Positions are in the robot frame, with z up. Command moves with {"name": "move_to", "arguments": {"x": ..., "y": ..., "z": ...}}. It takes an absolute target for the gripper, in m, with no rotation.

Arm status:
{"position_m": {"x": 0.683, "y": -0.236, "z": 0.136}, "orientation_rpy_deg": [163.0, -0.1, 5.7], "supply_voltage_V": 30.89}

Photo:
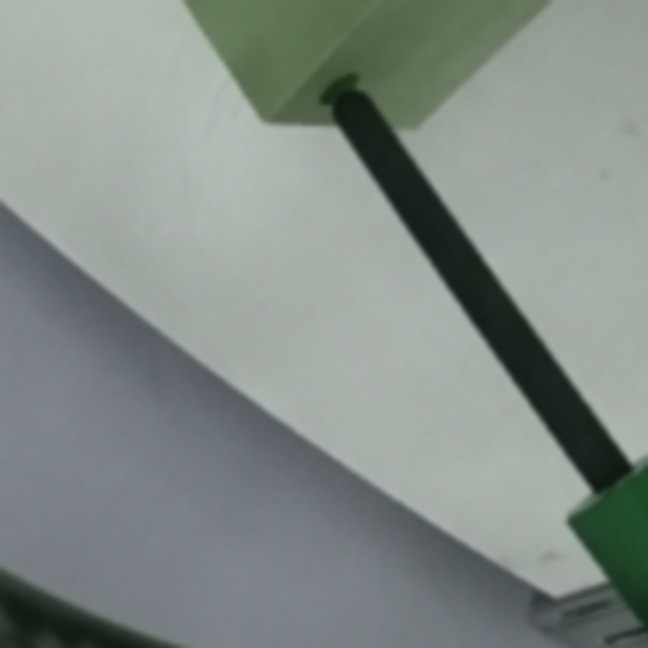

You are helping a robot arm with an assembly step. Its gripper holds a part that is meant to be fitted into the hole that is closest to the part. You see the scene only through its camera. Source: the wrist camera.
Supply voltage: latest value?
30.89 V
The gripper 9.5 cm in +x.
{"name": "move_to", "arguments": {"x": 0.778, "y": -0.236, "z": 0.136}}
